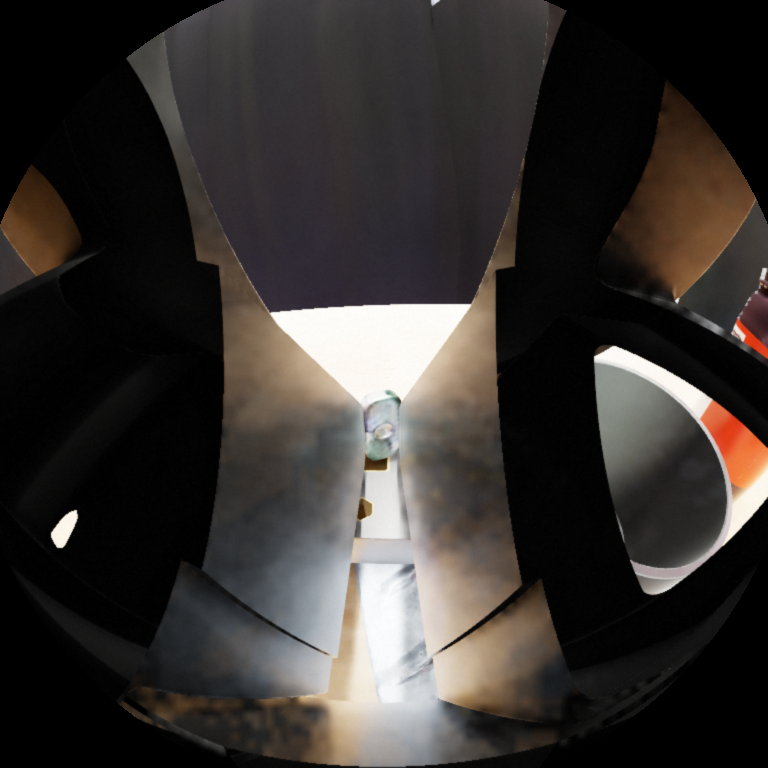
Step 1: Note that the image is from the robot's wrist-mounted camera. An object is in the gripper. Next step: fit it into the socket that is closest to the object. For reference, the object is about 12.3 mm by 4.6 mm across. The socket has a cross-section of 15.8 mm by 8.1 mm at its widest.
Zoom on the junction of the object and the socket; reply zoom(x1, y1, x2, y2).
zoom(300, 350, 450, 500)
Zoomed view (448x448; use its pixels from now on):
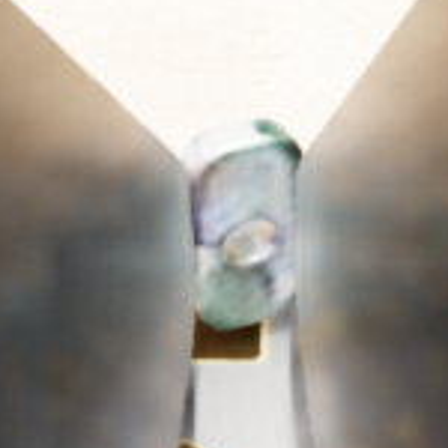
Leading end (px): [246, 313]
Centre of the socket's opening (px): [195, 332]
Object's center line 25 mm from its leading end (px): [240, 136]
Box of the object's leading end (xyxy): [198, 289, 294, 338]
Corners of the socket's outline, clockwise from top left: [134, 304], [262, 305], [260, 360], [126, 357]
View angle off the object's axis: 45.3°
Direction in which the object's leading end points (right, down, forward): [0.02, 0.86, 0.51]
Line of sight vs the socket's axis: 36.0°
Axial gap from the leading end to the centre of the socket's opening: 2 mm
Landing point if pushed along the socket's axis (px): [247, 323]

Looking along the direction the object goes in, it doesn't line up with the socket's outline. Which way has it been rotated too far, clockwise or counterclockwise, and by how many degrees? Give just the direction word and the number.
counterclockwise 23.8

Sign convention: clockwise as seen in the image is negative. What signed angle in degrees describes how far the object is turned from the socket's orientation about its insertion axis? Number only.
23.8

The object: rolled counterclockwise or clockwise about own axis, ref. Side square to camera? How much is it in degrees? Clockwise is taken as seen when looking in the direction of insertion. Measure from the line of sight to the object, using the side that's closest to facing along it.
Counterclockwise, 20.1°

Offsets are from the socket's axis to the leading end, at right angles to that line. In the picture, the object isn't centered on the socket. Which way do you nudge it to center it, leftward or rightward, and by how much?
Leftward, 6 mm

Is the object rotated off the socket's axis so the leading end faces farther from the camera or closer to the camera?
Closer

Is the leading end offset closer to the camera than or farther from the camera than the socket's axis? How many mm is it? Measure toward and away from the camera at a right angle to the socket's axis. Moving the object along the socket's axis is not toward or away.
0 mm
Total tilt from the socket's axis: 8.5°
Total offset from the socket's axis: 6 mm
